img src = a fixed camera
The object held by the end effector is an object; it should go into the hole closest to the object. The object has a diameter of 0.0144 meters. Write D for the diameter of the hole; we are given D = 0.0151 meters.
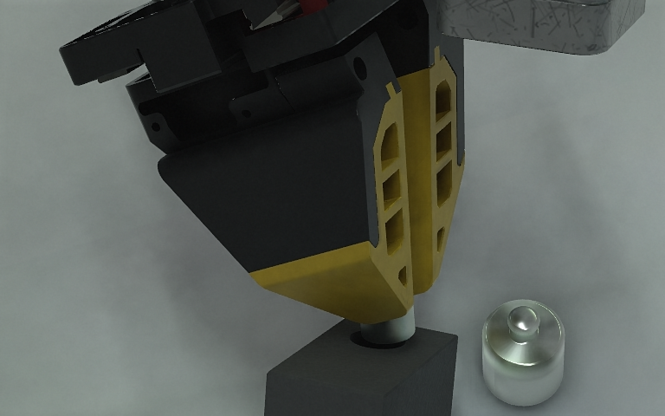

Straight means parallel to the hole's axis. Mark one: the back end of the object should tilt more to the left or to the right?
right

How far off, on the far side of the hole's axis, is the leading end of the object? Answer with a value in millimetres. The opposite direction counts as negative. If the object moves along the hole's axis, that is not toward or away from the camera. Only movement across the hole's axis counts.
-0.7

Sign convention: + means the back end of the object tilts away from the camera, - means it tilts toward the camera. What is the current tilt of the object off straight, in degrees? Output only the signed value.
-5

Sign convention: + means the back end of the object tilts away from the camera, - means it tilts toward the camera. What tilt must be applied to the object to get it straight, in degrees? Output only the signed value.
+5

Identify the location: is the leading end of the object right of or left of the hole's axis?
right

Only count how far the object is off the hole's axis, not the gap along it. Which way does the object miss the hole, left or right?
right

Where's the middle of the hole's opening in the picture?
(377, 339)

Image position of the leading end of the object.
(388, 333)

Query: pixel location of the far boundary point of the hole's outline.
(378, 330)

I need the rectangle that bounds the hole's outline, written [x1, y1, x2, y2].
[349, 329, 405, 349]

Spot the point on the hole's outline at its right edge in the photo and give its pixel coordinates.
(405, 341)

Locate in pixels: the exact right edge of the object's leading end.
(415, 332)

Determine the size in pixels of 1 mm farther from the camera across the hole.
1.2

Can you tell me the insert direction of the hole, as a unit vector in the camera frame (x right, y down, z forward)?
[-0.07, 0.96, 0.26]

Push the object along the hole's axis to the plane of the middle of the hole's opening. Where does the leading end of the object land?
(387, 341)
